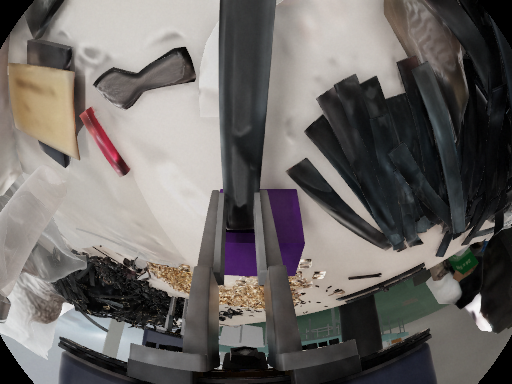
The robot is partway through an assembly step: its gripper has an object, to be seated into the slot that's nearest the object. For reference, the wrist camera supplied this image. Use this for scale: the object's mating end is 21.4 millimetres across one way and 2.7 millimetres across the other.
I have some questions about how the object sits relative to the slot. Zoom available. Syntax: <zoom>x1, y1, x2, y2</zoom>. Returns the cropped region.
<zoom>180, 130, 310, 260</zoom>
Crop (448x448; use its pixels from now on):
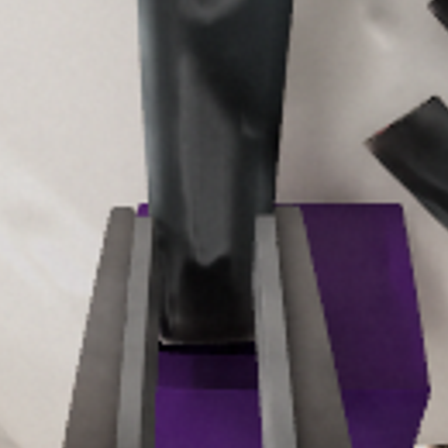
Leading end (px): (211, 338)
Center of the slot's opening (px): (210, 344)
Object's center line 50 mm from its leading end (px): (212, 144)
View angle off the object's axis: 37 degrees
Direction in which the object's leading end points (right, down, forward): [-0.06, 0.73, 0.68]
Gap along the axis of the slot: 1.4 mm
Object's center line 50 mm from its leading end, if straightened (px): (185, 141)
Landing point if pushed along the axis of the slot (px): (211, 342)

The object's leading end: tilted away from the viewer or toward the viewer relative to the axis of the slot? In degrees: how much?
Away, 1 degree

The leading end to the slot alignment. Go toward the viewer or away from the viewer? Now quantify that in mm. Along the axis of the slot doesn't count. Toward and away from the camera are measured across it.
Toward, 0.5 mm

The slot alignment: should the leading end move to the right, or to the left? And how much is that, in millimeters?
Left, 0.3 mm

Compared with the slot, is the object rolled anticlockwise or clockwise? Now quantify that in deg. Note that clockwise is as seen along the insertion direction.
Anticlockwise, 7 degrees

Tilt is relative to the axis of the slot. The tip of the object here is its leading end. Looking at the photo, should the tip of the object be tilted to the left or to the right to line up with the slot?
To the right.

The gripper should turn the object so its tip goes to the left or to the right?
So the tip goes to the right.

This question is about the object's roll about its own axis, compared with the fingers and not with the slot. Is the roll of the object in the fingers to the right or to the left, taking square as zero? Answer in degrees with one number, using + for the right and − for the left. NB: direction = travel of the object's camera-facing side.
2
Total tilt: 5 degrees
